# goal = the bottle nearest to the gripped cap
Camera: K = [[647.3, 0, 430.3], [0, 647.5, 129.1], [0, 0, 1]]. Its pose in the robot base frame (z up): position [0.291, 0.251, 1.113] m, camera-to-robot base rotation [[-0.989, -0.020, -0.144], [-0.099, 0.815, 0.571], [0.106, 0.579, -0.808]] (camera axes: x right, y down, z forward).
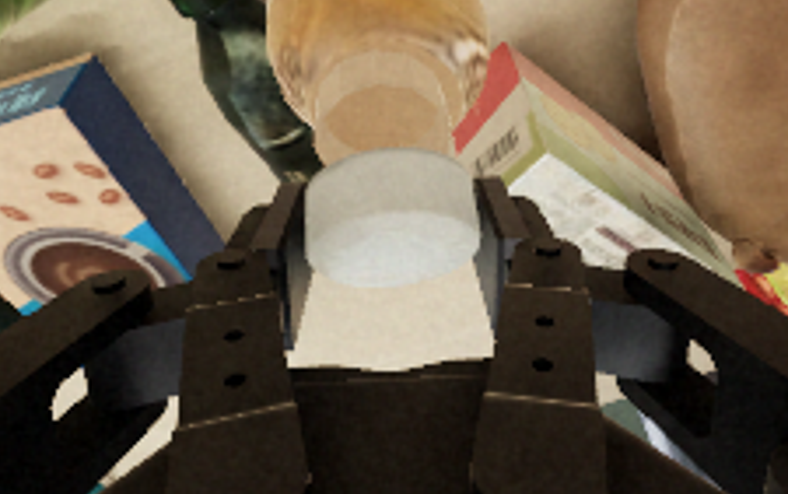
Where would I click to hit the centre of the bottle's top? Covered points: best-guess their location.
[383, 138]

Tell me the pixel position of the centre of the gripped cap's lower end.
[389, 190]

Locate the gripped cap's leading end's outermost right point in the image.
[470, 182]

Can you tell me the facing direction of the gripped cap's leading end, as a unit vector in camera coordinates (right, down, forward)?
[-0.12, -0.83, 0.55]

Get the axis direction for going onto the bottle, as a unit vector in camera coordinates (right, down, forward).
[-0.11, -0.58, 0.81]

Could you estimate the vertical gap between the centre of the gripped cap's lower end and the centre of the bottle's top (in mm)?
9.0 mm

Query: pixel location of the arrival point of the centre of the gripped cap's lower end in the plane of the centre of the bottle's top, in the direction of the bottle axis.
[387, 166]

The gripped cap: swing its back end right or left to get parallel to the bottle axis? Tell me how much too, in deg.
Left, 0.5 degrees

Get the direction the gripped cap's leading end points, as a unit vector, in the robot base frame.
[0.05, -0.35, -0.94]

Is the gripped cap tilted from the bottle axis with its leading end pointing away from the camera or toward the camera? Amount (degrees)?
Toward, 20.5 degrees

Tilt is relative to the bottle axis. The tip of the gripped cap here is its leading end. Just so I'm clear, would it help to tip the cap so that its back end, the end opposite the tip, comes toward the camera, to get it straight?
Yes

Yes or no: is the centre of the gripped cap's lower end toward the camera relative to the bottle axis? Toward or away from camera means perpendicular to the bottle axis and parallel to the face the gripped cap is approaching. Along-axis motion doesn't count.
No

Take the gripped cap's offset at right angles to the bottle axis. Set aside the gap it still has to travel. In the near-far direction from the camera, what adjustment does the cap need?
Move it nearer the camera.

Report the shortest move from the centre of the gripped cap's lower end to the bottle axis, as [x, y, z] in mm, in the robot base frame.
[1.4, -8.4, 0.0]
